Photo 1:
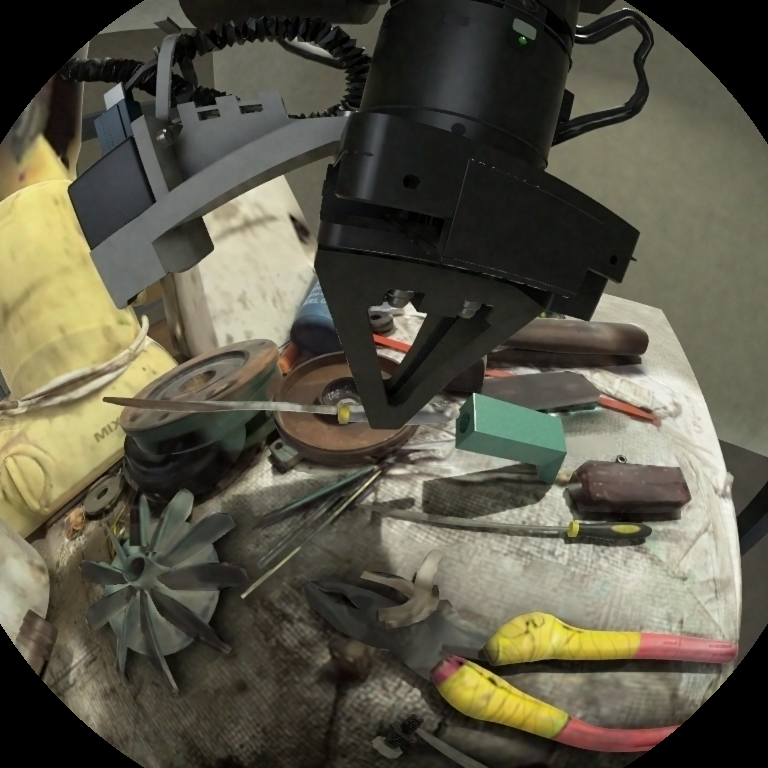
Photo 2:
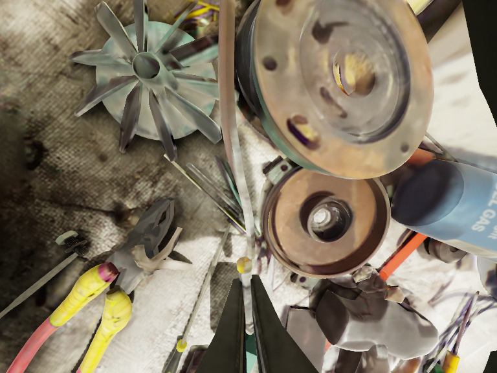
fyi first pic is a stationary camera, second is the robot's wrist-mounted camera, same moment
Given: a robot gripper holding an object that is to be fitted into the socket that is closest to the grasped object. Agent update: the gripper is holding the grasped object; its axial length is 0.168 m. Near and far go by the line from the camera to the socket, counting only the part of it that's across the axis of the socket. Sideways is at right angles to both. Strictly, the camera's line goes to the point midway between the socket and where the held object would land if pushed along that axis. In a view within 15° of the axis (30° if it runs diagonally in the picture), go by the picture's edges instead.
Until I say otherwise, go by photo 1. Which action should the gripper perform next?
Swing the object's rear end 13° toward the top of the picture and 6° away from the viewer, pivoting on its leading end. Shift the object 0.003 m toward the bottom of the picture and 0.001 m toward the viewer. Then guide it straight in.
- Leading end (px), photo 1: [458, 413]
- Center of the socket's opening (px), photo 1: [464, 422]
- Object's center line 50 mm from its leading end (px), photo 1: [350, 412]
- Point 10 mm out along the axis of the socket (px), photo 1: [445, 417]
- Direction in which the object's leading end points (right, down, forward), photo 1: [0.97, 0.03, 0.25]
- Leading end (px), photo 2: [250, 331]
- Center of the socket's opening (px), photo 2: [244, 330]
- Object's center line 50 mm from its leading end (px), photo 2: [244, 269]
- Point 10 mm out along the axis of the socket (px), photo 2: [246, 321]
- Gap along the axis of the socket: 0.004 m
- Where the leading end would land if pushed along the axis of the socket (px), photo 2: [249, 333]
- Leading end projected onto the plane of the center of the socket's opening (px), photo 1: [465, 415]
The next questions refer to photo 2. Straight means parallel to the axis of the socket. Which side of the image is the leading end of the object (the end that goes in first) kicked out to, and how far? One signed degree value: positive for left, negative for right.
-14°
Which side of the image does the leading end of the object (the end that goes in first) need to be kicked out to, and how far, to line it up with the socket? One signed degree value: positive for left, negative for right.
14°
